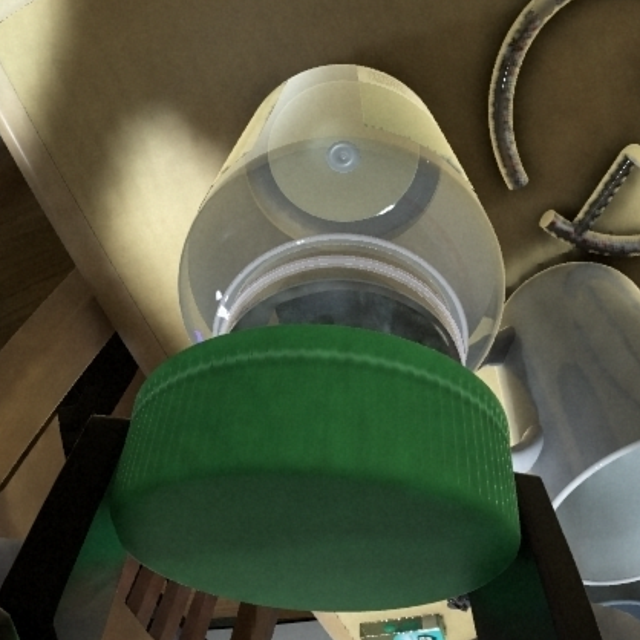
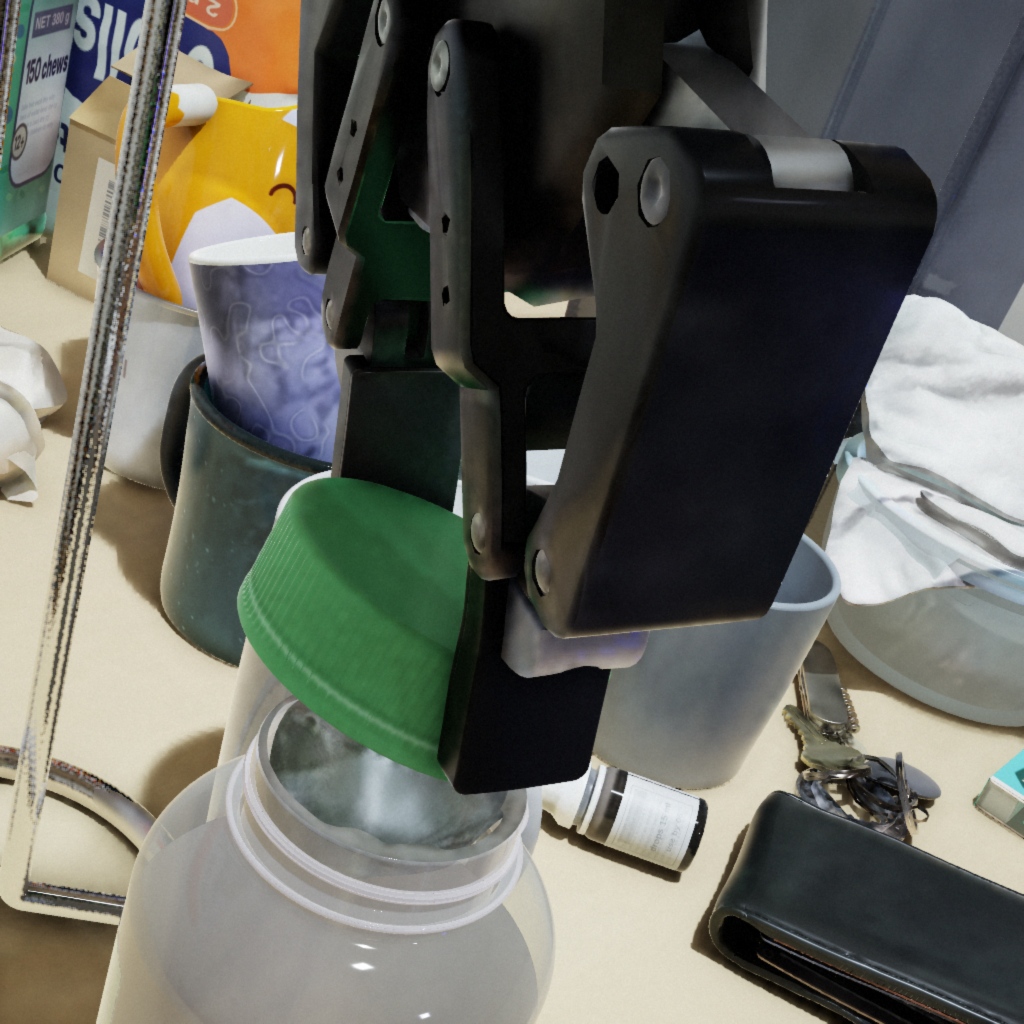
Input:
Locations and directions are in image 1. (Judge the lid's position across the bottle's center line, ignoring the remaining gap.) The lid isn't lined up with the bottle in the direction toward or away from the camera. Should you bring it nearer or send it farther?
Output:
Farther
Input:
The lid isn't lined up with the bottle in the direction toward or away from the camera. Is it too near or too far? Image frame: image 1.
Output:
Too near
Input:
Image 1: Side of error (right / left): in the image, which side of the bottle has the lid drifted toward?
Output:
Left
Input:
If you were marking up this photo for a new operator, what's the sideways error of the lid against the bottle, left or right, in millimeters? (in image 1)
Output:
Left, 3.0 mm
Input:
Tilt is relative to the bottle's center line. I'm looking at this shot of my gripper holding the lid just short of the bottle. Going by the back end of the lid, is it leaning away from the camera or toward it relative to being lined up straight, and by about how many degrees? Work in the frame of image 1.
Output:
Away from the camera, 14°
